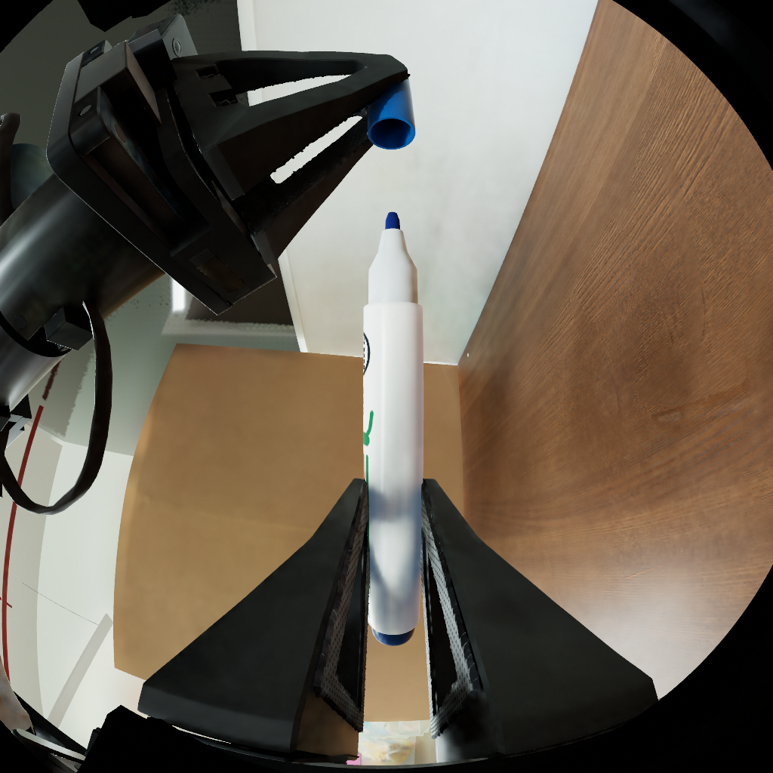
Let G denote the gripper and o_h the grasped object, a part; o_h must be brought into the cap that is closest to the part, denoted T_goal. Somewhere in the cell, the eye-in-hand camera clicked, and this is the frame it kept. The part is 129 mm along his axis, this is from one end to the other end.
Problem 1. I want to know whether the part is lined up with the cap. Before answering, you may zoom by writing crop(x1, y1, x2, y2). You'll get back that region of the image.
crop(250, 70, 520, 340)
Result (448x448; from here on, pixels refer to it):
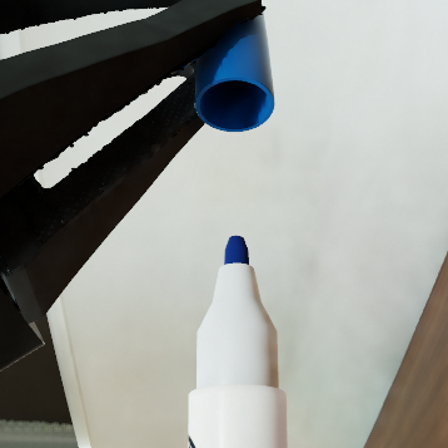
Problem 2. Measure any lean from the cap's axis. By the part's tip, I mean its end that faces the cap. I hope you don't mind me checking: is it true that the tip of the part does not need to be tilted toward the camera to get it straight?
Yes
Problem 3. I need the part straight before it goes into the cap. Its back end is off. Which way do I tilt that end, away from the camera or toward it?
Toward the camera.
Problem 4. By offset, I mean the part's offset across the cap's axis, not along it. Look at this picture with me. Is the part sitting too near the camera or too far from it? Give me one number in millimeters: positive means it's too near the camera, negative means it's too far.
-1.6 mm
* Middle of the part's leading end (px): (236, 235)
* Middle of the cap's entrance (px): (234, 105)
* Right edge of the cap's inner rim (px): (270, 105)
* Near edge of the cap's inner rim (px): (234, 80)
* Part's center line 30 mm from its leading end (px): (237, 409)
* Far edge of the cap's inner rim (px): (235, 129)
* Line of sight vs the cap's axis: 41°
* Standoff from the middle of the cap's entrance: 32.0 mm
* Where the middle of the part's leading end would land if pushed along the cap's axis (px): (233, 111)
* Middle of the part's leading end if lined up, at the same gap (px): (238, 229)
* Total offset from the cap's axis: 1.7 mm
